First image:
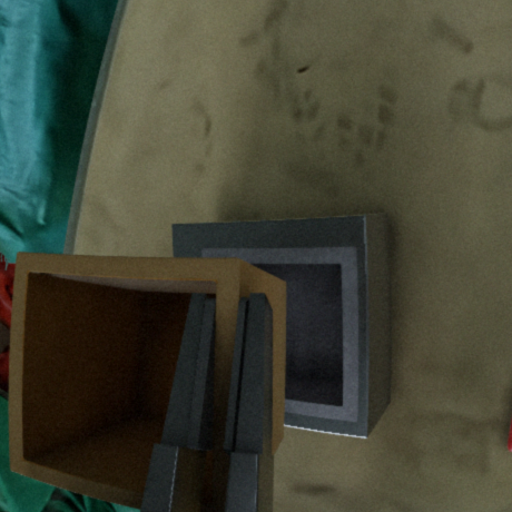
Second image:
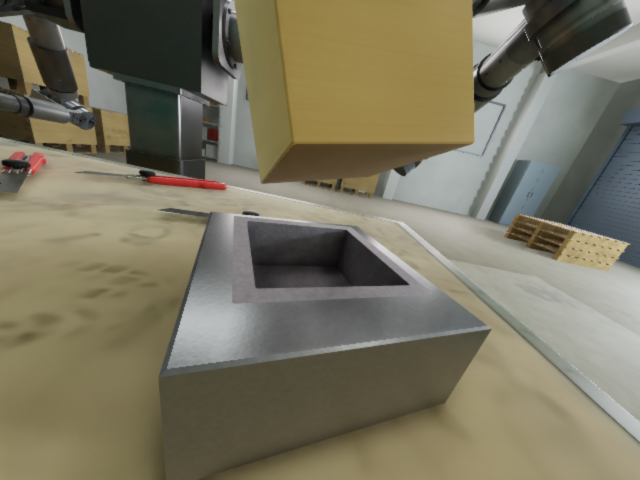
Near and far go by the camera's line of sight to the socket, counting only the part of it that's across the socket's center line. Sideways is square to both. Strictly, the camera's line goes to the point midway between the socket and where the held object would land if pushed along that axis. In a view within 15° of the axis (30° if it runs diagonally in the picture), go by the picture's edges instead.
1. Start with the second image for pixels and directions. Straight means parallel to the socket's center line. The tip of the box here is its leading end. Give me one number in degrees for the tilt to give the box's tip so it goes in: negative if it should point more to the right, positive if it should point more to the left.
+20°

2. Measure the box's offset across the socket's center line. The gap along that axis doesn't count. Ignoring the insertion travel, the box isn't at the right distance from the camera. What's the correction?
Move it farther from the camera.

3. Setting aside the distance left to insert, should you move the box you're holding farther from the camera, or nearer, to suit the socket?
Farther

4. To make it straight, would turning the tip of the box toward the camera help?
No

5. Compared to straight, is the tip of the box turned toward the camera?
Yes

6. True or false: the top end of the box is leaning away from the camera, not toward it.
True

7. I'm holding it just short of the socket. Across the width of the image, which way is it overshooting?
To the right.
